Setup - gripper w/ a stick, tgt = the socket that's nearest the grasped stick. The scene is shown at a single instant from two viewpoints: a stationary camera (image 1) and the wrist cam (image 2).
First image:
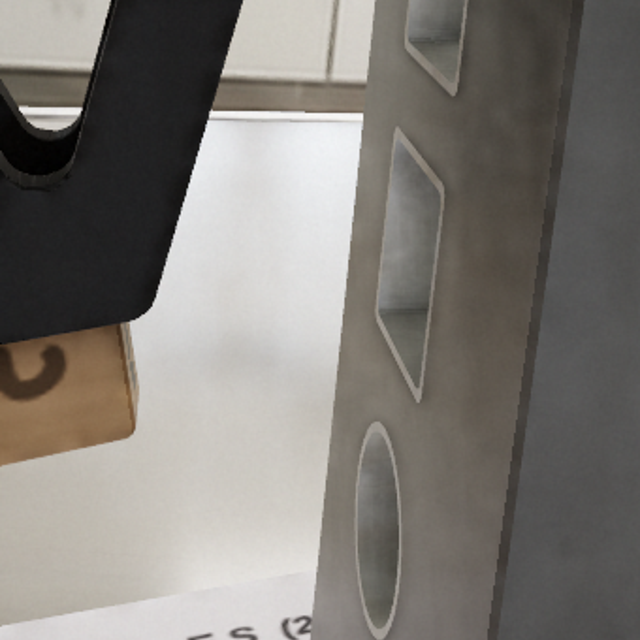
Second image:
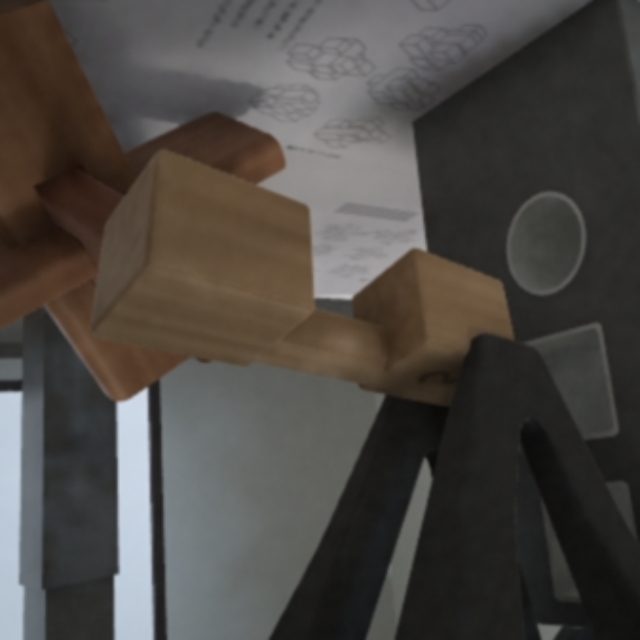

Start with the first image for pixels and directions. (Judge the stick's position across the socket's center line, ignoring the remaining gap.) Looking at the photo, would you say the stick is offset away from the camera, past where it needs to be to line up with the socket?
Yes

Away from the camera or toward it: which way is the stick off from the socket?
away

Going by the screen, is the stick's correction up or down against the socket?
The correction is up on the screen.

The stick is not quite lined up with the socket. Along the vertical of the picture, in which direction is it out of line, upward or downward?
Downward

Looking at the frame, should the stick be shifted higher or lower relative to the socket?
Higher

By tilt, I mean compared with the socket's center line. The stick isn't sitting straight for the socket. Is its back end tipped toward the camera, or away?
Away

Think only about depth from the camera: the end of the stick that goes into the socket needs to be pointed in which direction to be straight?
Away from the camera

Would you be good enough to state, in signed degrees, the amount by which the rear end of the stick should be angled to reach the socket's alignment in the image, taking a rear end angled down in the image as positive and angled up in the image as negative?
-10°

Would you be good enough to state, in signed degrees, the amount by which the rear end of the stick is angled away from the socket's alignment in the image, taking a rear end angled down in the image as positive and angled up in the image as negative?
+10°

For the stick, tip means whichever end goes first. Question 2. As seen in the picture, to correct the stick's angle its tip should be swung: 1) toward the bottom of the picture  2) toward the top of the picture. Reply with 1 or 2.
1
